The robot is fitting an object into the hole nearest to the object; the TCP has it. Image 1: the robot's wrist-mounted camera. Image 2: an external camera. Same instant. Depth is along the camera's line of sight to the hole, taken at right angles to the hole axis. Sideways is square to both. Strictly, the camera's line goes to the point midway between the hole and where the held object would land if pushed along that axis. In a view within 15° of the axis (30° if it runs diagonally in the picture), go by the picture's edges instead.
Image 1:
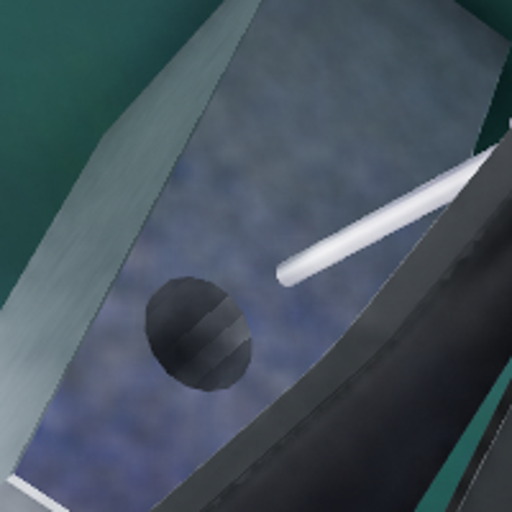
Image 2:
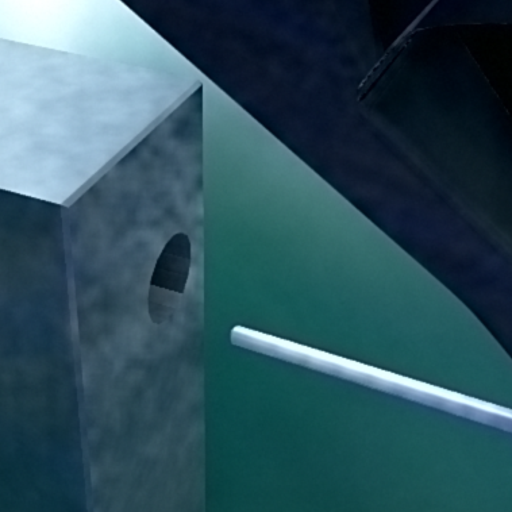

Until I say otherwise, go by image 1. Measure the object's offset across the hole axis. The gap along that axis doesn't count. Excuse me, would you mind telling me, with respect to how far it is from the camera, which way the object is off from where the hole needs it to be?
Too far from the camera
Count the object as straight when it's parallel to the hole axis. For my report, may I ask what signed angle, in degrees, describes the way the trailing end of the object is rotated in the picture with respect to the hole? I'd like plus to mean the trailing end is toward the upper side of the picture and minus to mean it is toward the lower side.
-8°
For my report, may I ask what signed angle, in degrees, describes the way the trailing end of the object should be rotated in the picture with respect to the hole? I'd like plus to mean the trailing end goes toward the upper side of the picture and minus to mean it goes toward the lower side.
+8°
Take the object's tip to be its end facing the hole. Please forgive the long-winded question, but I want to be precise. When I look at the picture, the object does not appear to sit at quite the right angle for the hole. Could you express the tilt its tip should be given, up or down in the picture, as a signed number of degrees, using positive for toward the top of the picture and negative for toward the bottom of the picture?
-8°
